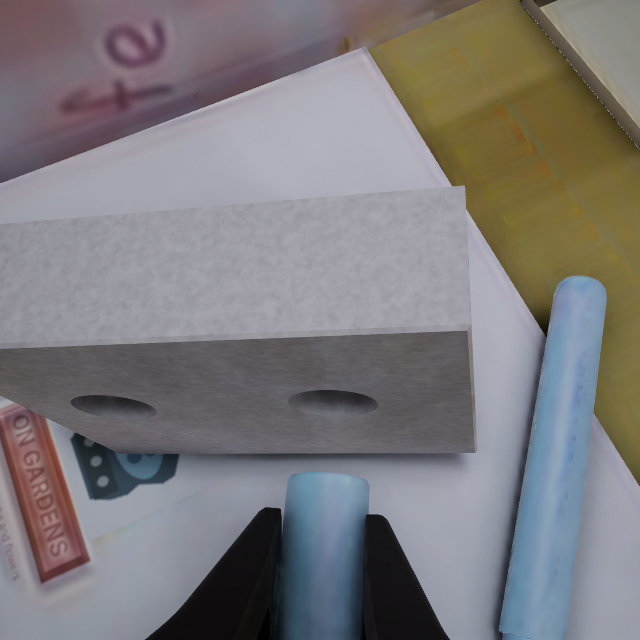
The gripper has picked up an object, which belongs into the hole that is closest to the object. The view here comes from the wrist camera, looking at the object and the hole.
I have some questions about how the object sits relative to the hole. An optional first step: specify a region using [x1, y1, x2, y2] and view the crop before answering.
[190, 260, 570, 640]
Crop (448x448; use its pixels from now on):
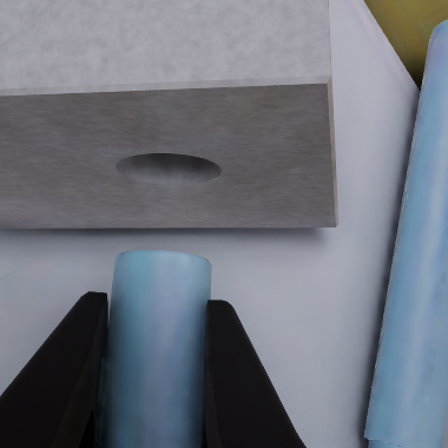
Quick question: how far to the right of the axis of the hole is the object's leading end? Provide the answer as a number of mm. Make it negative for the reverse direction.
-0.2
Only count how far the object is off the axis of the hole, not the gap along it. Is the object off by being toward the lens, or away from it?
Away from the lens, 6.0 mm.
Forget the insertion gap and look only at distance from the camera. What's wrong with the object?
Too far from the camera.
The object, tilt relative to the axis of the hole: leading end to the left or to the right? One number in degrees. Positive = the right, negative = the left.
1.0
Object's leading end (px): (163, 259)
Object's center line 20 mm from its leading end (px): (154, 412)
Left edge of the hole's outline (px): (115, 167)
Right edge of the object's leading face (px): (212, 262)
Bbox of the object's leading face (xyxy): [114, 249, 211, 268]
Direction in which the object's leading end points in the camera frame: [0.06, -0.92, 0.39]
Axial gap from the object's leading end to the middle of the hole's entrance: 11.3 mm
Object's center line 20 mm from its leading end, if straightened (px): (156, 412)
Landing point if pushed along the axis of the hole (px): (166, 181)
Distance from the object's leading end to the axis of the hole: 6.0 mm
